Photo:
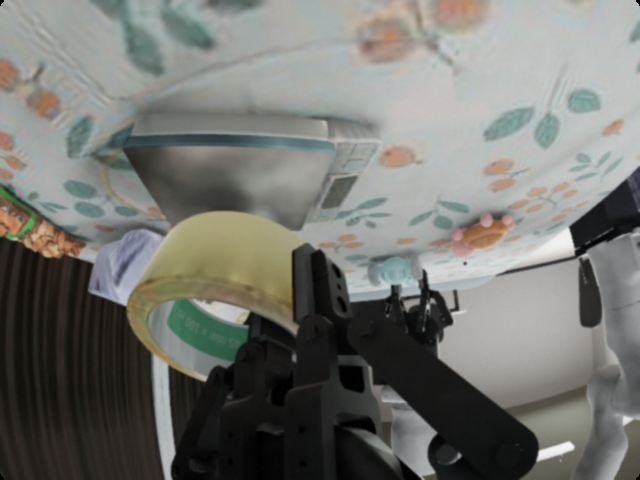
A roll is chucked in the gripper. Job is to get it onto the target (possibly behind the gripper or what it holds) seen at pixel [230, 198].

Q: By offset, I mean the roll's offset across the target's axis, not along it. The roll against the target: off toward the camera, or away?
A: away

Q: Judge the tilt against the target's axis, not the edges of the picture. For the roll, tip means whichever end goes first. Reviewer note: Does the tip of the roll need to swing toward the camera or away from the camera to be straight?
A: The tip needs to swing 32.1° toward the camera.

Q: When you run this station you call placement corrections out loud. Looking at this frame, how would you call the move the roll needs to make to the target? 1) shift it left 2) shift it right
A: 1

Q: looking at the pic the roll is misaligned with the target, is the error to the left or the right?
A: to the right

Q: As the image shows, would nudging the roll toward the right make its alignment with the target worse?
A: Yes

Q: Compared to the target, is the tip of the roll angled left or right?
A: Right.
